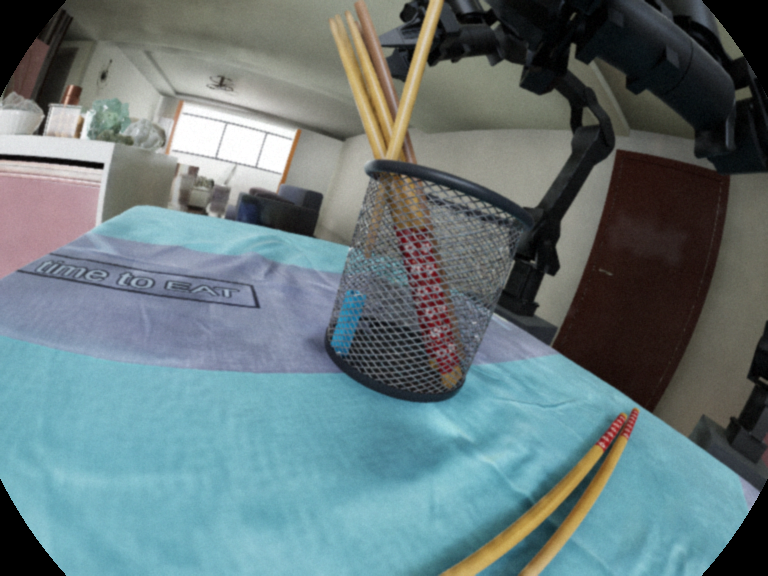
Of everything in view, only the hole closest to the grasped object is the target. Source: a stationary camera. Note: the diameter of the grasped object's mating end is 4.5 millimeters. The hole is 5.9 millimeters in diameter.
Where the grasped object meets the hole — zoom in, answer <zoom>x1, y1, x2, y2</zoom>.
<zoom>310, 200, 420, 310</zoom>
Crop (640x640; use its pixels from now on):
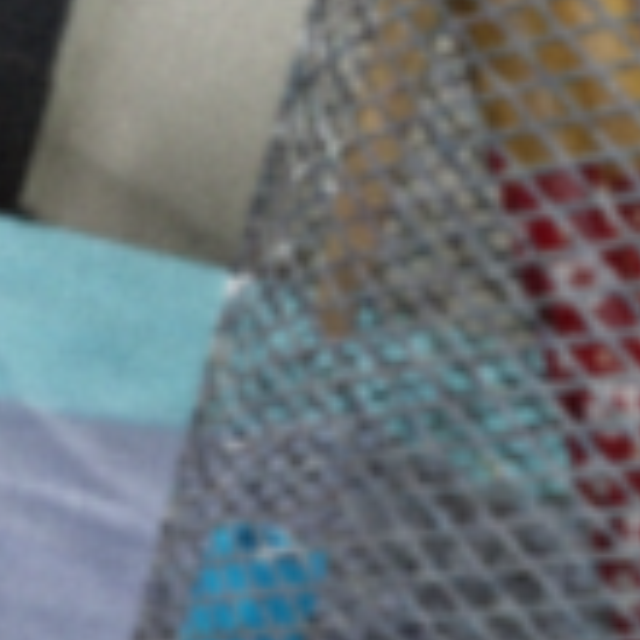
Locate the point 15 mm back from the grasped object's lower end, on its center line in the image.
[373, 163]
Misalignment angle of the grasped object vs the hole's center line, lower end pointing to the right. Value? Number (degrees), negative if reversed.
4
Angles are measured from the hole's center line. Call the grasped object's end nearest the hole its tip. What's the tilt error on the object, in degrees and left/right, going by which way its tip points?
4° right
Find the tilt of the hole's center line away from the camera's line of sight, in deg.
74°
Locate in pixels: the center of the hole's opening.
[270, 545]
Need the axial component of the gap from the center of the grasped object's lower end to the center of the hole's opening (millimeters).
18.1 mm
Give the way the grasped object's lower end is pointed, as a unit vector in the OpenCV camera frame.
[-0.25, 0.94, 0.22]
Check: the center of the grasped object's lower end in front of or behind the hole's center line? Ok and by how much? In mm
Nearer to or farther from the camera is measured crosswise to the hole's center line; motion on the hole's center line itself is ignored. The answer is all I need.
Behind, 0.1 mm
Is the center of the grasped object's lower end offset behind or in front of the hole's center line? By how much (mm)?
Behind, 0.1 mm
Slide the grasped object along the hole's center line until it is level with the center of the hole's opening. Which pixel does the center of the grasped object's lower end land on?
[265, 542]
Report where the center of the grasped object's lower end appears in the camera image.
[329, 341]
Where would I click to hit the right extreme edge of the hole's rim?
[304, 555]
